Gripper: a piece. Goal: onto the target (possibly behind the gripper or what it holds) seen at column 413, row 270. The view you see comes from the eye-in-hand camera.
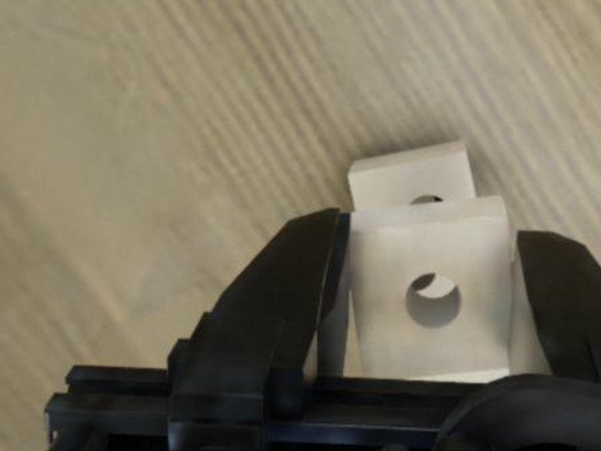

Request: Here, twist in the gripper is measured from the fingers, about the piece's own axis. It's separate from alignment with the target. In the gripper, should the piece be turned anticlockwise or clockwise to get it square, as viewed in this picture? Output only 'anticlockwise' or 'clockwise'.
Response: clockwise

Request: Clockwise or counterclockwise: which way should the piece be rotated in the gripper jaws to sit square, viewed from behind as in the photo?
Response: Clockwise

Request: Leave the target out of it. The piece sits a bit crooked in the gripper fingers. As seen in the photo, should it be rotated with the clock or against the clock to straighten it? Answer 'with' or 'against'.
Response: with

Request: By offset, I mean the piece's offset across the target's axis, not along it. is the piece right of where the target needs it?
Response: yes

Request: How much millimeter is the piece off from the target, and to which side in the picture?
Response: 4.1 mm to the right
